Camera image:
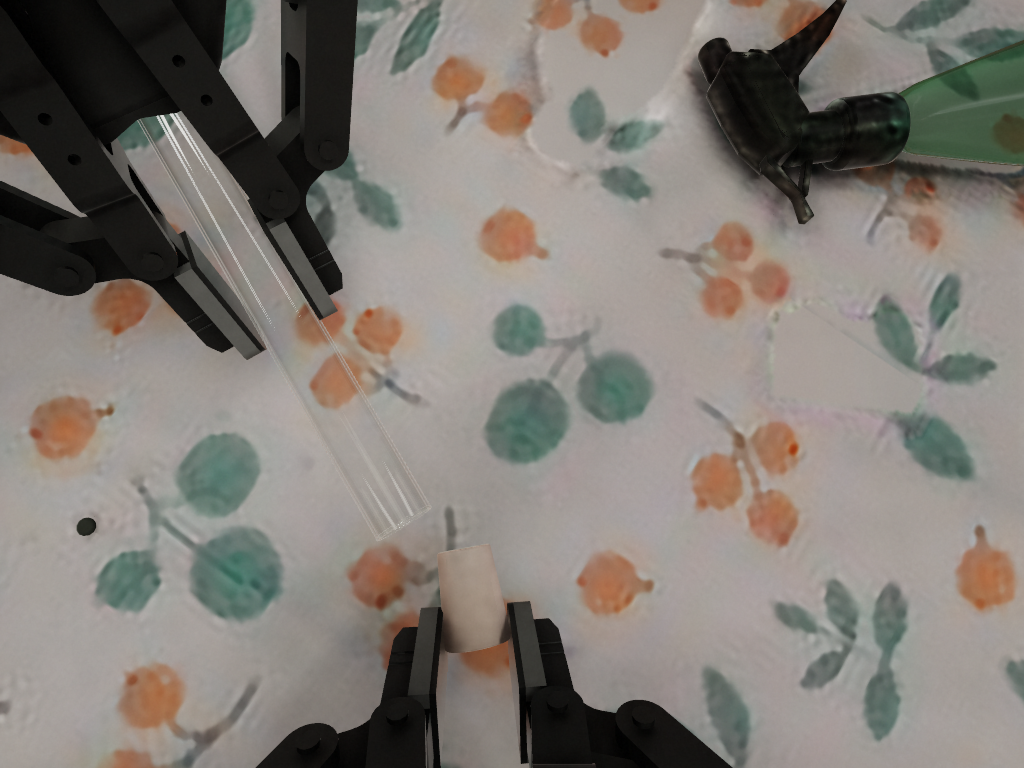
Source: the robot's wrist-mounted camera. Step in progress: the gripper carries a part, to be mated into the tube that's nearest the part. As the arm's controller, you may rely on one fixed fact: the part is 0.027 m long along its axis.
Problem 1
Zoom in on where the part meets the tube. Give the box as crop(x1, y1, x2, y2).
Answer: crop(270, 380, 590, 700)
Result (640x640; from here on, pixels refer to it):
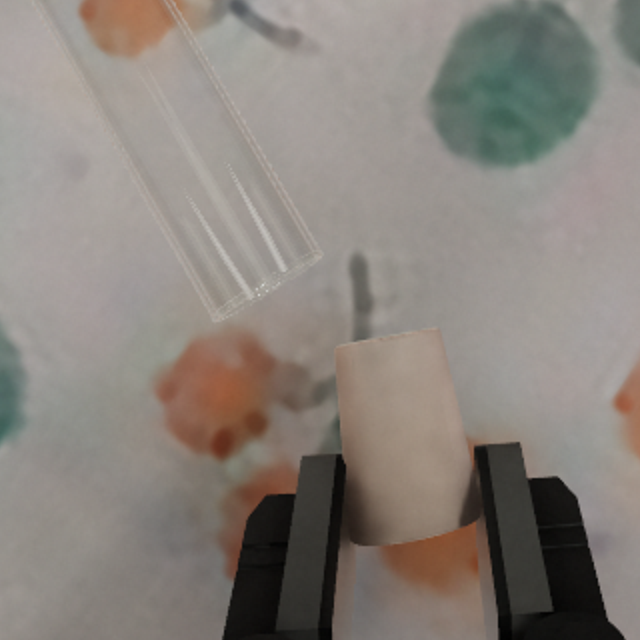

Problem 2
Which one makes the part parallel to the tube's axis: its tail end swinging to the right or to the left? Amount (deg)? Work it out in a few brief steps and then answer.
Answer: Leading end at (387, 336)
20 mm back along its center line: (409, 477)
If it were straight, that would be at (458, 456)
The difference has a component of 53.2 px to the left
At about 7.09 px/mm, that's 53.2 / 7.09 = 7.5 mm
Its tail end leans asin(7.5 / 20) = 22° that way, so its leading end points to the right
=> right, 22°
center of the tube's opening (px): (270, 288)
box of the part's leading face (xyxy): [333, 326, 440, 346]
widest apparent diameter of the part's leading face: 109 px
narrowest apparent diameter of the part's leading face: 2 px
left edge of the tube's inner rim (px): (220, 319)
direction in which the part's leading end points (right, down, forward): [-0.18, -0.96, 0.23]

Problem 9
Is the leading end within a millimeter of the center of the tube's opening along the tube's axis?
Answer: no
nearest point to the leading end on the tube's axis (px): (321, 376)
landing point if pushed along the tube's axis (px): (332, 245)
